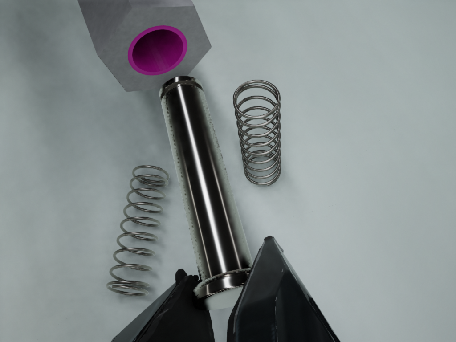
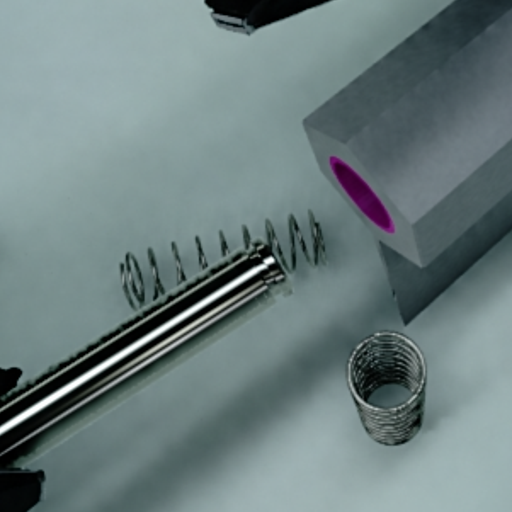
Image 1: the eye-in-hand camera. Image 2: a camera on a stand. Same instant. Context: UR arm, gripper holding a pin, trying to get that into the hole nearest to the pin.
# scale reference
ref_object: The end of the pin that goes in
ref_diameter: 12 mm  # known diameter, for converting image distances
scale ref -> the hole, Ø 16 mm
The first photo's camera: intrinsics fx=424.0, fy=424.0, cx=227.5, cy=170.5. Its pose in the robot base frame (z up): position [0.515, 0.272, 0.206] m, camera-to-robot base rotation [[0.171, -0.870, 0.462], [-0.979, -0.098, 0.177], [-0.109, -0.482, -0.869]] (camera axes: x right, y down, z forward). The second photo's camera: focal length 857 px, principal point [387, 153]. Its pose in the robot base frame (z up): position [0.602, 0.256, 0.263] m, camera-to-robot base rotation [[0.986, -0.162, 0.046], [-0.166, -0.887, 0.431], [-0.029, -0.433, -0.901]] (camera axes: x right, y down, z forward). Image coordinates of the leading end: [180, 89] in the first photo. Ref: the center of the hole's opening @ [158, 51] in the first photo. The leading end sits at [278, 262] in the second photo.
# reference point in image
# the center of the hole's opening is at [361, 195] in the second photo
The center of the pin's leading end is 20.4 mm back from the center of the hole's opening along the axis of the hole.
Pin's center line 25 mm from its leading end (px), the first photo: [199, 165]
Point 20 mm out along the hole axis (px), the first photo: [179, 97]
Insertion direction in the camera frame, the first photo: [-0.38, -0.79, 0.48]
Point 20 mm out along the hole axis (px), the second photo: [279, 264]
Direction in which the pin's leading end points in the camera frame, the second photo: [0.83, -0.52, 0.20]
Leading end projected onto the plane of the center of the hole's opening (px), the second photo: [363, 191]
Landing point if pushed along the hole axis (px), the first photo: [158, 42]

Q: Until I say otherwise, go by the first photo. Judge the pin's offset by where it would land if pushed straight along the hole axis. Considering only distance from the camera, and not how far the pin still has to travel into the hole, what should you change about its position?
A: Move it farther from the camera

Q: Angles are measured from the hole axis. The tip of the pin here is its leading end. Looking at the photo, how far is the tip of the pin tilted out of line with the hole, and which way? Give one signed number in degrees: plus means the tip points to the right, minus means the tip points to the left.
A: 9°

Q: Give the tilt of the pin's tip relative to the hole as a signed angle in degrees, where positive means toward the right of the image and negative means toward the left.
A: +9°
